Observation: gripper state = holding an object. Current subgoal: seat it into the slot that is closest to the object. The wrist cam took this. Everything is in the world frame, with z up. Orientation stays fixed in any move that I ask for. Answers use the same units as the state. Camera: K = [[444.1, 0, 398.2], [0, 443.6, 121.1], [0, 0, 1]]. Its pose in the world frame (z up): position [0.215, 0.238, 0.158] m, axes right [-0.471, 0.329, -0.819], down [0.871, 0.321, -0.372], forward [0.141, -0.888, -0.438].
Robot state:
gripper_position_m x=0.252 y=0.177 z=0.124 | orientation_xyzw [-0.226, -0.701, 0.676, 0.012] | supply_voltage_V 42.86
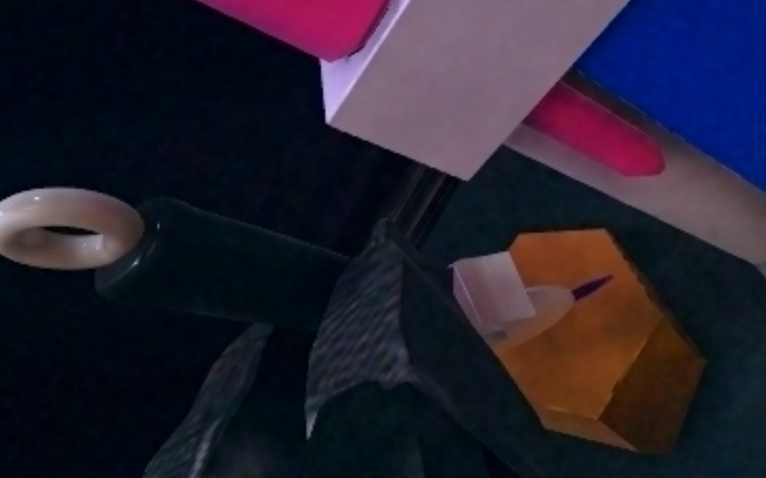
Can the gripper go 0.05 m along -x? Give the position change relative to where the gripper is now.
x=-0.050 y=0.000 z=0.000
